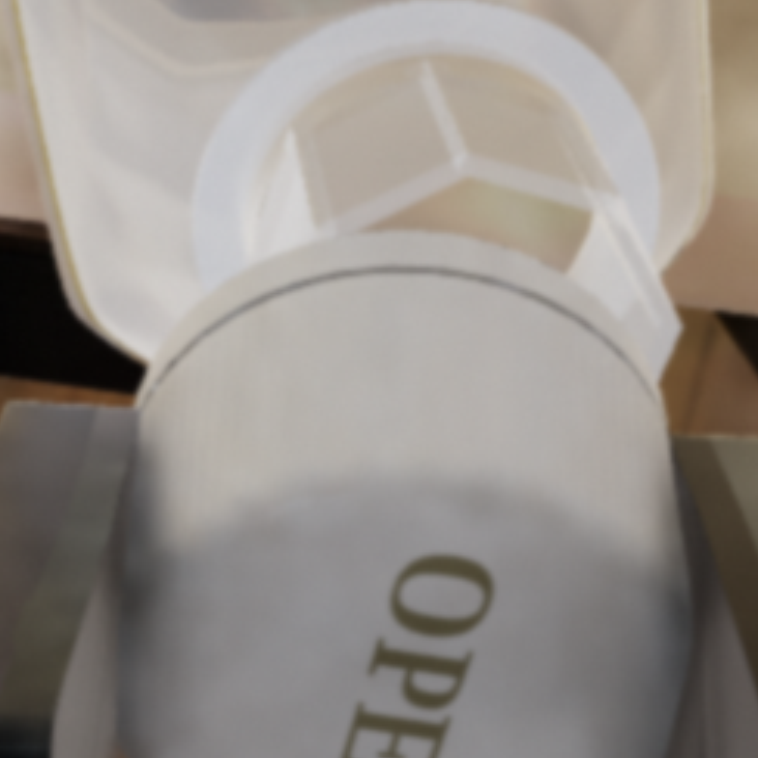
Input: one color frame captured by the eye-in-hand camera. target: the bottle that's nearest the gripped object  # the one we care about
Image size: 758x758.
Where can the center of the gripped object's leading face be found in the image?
(398, 457)
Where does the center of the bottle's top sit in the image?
(473, 350)
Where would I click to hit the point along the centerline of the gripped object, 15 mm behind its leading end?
(401, 630)
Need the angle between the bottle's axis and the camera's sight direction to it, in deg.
29
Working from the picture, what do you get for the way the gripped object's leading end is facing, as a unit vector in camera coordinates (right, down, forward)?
[-0.02, -0.55, 0.84]
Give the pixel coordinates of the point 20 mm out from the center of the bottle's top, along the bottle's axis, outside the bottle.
(534, 523)
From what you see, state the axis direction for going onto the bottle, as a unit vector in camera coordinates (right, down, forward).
[-0.14, -0.45, 0.88]
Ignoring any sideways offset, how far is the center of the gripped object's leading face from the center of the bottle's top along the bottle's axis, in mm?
8 mm
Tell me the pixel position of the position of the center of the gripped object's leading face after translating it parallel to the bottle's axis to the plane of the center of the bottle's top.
(382, 395)
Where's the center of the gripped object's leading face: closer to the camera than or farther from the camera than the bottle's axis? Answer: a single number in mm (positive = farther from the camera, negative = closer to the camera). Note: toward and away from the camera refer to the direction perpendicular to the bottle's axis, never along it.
1
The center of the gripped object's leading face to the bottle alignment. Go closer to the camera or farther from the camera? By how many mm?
1 mm closer
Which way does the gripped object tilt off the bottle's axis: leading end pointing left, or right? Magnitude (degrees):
8° right
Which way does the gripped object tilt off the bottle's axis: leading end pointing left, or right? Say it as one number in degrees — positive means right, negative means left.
8
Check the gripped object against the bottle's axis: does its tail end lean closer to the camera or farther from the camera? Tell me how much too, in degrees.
4° farther
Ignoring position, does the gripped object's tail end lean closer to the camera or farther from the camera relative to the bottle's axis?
farther
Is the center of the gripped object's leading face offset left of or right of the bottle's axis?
left
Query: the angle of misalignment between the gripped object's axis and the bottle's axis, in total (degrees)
9
